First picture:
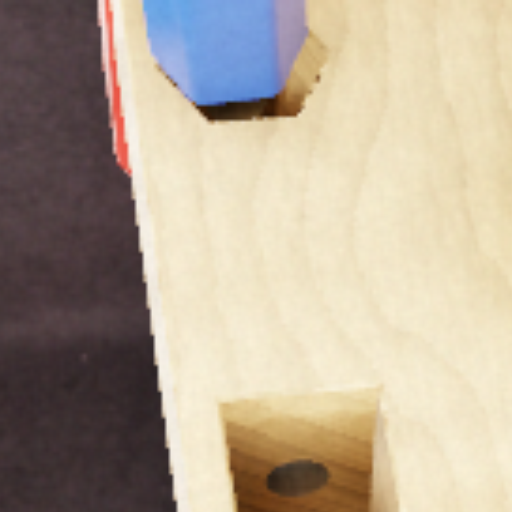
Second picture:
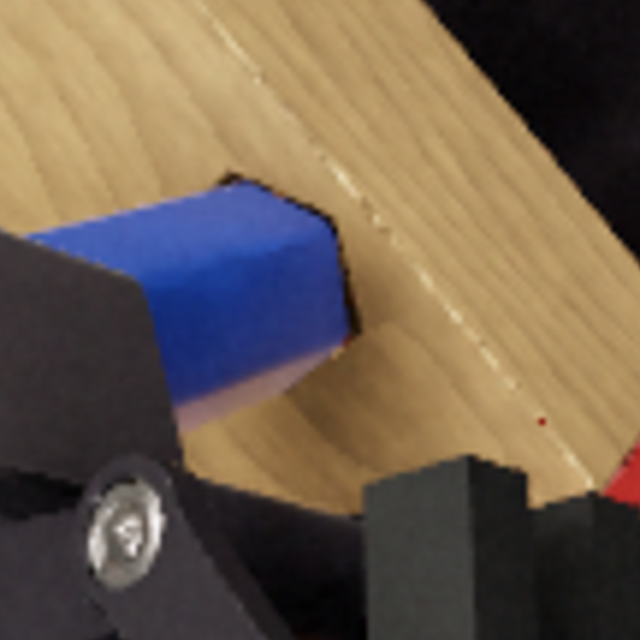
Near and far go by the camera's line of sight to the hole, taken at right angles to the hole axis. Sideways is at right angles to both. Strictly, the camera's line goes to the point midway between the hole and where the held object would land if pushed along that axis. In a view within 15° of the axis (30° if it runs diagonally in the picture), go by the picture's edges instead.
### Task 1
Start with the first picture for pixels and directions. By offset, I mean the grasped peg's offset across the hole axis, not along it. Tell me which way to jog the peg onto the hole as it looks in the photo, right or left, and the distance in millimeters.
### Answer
Right, 1 millimeter

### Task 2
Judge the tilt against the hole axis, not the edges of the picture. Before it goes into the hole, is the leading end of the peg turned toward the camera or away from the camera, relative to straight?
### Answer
away

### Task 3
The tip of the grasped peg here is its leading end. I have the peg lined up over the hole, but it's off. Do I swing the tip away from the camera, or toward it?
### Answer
Toward the camera.
